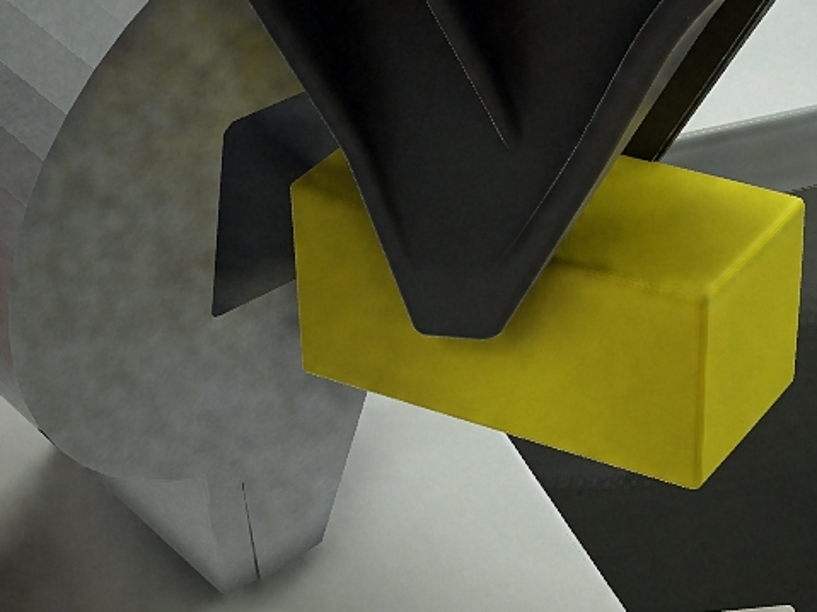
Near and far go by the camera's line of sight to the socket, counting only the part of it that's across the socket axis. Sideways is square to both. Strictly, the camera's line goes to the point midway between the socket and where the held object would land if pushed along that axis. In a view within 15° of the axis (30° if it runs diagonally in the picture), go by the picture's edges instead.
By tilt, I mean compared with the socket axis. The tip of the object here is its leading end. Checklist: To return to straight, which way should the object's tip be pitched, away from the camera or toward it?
The tip should be pitched 3° away from the camera.

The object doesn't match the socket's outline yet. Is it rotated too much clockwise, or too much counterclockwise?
It's rotated too much clockwise.

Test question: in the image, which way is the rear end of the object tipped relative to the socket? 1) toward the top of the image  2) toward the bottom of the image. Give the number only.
1

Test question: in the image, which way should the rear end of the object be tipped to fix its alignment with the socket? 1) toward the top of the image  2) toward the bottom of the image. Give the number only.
2

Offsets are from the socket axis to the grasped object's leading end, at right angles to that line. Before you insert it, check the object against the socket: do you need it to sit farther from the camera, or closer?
Closer

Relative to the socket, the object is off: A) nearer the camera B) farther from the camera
B

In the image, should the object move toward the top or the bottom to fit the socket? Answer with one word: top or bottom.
top

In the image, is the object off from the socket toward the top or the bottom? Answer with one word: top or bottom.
bottom

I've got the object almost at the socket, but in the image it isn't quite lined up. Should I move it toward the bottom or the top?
top
